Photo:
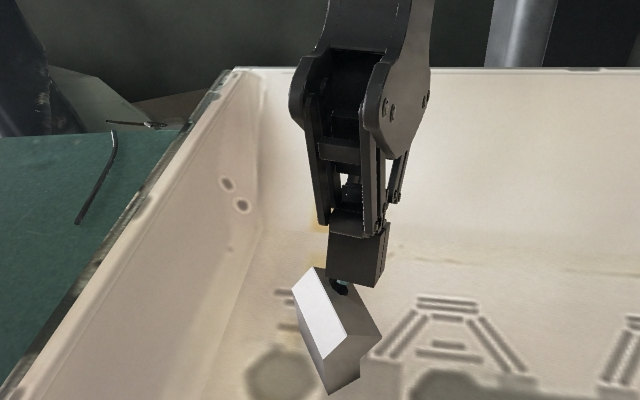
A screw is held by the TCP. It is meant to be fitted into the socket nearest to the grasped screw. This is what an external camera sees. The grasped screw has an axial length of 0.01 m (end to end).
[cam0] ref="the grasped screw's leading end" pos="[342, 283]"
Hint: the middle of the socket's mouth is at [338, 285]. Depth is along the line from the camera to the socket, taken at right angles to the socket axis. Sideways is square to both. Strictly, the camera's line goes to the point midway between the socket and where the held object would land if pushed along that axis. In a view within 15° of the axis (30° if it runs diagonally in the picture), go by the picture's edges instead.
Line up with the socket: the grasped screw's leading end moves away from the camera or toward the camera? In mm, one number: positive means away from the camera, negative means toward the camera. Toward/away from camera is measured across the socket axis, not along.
0
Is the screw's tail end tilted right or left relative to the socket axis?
Left
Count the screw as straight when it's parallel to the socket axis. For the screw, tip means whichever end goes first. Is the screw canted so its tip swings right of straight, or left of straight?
Right
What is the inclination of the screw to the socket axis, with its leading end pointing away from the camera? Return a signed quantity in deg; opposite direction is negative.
-1.2
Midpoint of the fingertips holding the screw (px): [353, 283]
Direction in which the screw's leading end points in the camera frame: [-0.19, 0.95, 0.24]
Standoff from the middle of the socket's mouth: 2 mm
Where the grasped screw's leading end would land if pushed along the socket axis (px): [339, 286]
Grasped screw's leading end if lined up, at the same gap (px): [342, 282]
